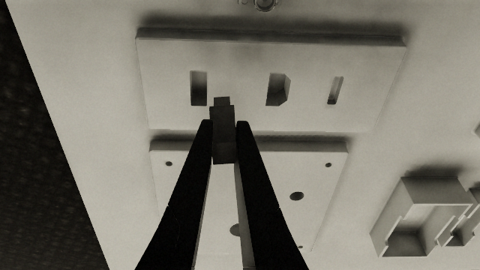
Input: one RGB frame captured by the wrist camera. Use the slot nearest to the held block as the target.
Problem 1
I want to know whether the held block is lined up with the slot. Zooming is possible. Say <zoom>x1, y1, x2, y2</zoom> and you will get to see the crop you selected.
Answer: <zoom>170, 50, 320, 200</zoom>
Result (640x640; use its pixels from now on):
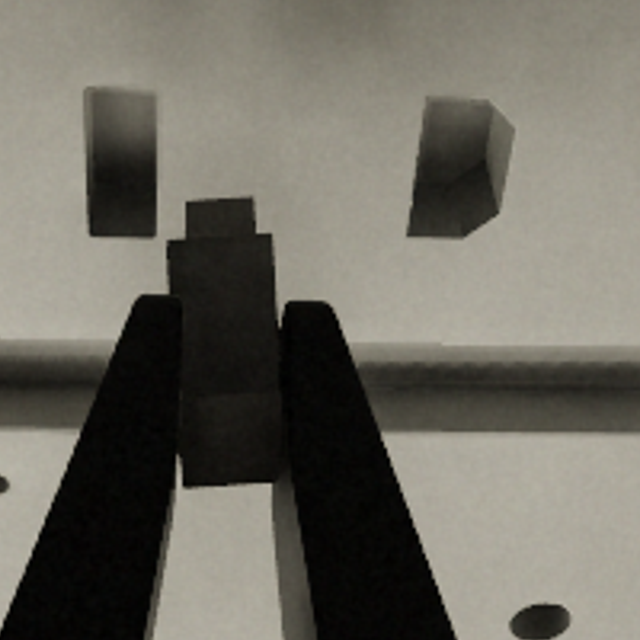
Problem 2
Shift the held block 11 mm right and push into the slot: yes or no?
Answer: No. That move goes the wrong way. Swing the held block's tail end 7.8° to the far side, pivoting on its leading end. Roll it 5.7° clockwise, as seen from its tail end. Shift the held block 11 mm left. Then slide it straight in.
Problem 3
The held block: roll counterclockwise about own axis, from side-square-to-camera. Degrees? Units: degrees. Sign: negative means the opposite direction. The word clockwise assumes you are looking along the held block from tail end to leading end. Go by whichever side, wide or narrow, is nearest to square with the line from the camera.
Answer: 2.8
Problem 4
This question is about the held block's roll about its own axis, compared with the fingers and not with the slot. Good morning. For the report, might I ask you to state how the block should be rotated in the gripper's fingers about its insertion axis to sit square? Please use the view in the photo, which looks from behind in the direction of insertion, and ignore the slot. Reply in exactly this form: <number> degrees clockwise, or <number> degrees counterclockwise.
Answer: 7.0 degrees clockwise
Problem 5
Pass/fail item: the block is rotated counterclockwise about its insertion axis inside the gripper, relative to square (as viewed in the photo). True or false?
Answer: True
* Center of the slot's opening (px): (121,166)
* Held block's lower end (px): (226,281)
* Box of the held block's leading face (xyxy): [185, 196, 264, 360]
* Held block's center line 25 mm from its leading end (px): (230,435)
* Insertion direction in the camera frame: [-0.05, -0.68, 0.74]
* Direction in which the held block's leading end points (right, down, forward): [-0.05, -0.57, 0.82]
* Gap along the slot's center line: 20 mm
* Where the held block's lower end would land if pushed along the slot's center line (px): (224,165)
